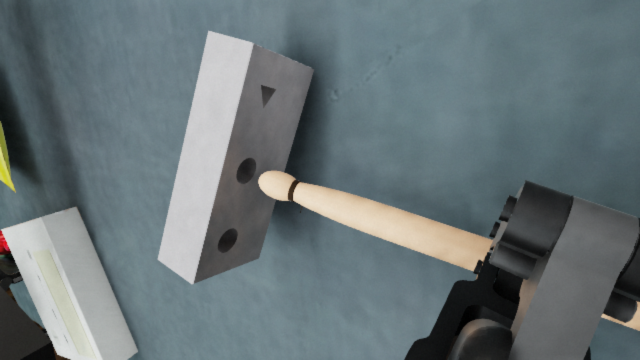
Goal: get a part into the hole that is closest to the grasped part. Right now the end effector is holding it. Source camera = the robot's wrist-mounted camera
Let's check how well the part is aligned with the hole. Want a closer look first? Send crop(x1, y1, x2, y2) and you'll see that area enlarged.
crop(160, 110, 330, 280)
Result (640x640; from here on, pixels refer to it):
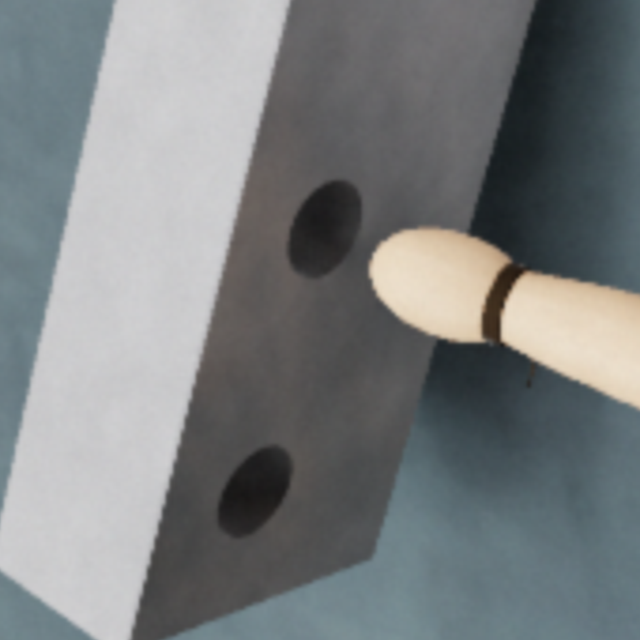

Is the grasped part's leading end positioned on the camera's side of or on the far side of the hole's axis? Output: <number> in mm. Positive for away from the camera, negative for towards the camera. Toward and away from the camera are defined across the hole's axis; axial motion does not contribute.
-2.7

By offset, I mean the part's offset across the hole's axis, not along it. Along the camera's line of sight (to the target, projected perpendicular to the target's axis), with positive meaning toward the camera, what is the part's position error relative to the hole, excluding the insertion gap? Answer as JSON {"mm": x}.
{"mm": 2.7}

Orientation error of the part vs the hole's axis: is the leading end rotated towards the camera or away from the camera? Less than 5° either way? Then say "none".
Towards

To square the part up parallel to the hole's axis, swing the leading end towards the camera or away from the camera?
Away

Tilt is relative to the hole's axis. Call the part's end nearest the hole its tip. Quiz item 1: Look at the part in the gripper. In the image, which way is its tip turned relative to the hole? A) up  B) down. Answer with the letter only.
B

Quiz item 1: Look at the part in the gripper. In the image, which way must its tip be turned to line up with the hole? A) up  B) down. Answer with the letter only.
A

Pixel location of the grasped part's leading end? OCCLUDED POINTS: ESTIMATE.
(375, 259)

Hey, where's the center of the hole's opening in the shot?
(325, 229)

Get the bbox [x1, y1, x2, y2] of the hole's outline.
[287, 179, 362, 278]

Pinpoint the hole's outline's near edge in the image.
(295, 215)

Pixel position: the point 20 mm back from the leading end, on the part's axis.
(504, 303)

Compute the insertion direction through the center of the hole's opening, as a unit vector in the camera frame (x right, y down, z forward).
[-0.83, -0.36, 0.43]

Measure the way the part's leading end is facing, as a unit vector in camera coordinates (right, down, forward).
[-0.91, -0.30, 0.28]

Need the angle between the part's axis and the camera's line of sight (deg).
65

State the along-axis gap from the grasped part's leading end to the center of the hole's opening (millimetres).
11.7

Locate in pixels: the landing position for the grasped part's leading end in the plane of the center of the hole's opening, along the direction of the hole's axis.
(313, 229)

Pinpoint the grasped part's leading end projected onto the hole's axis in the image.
(387, 259)
